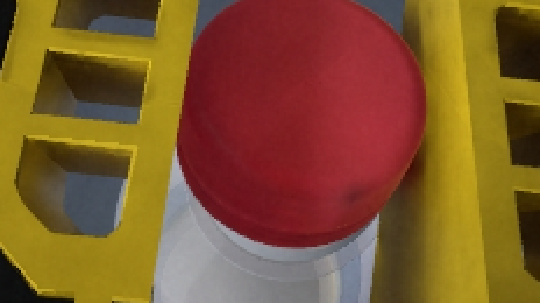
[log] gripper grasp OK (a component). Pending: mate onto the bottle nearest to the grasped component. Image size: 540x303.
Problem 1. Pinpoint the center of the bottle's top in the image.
(296, 156)
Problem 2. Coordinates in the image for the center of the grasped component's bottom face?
(287, 144)
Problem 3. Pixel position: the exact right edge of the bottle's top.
(395, 156)
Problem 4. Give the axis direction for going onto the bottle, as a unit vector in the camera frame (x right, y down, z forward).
[-0.01, 0.23, 0.97]
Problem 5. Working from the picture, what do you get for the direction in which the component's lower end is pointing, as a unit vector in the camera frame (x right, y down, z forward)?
[-0.10, 0.48, 0.87]
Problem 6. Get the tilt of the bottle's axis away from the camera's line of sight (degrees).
13 degrees
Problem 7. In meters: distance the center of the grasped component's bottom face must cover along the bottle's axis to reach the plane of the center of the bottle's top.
Hard to tell when looking along the axis: roughly 0.0000 to 0.0100 m. A side view would settle it.
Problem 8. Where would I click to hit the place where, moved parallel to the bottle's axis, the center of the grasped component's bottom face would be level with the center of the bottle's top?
(284, 153)
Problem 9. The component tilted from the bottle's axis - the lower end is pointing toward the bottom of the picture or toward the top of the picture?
Down
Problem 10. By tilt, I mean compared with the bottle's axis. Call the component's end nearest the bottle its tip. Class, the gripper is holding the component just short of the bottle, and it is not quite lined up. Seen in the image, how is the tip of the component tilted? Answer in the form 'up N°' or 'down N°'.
down 15°
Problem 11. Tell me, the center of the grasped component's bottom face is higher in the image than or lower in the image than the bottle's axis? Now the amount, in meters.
Higher, 0.0004 m
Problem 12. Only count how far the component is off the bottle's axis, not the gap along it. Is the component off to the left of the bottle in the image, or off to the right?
It's off to the left.
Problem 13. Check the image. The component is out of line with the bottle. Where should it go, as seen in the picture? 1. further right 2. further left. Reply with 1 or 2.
1
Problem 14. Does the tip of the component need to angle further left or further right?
Further right
